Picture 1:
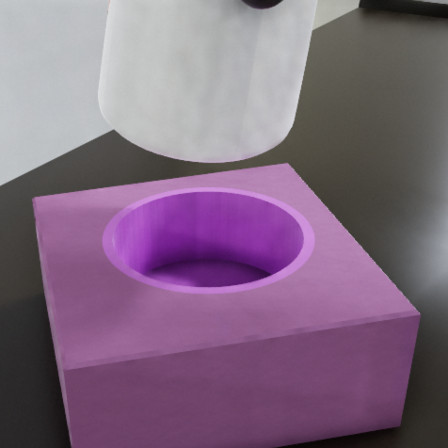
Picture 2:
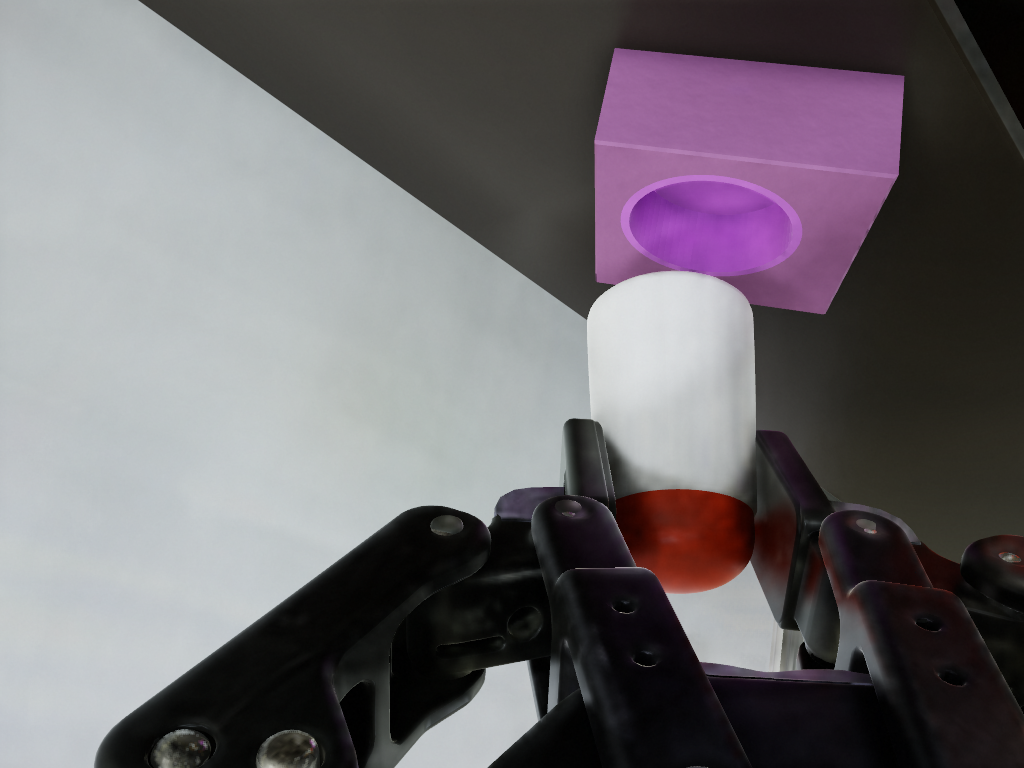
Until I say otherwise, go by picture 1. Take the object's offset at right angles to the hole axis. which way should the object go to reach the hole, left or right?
right

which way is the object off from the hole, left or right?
left

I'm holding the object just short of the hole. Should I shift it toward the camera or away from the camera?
I should shift it toward the camera.

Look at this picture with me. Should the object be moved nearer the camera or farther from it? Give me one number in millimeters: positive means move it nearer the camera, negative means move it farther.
+5.2 mm

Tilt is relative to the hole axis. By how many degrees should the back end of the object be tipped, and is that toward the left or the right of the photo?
9°, toward the left.

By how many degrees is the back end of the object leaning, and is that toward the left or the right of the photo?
9°, toward the right.

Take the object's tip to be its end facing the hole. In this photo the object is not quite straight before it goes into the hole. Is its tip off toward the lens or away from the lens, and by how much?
Away from the lens, 8°
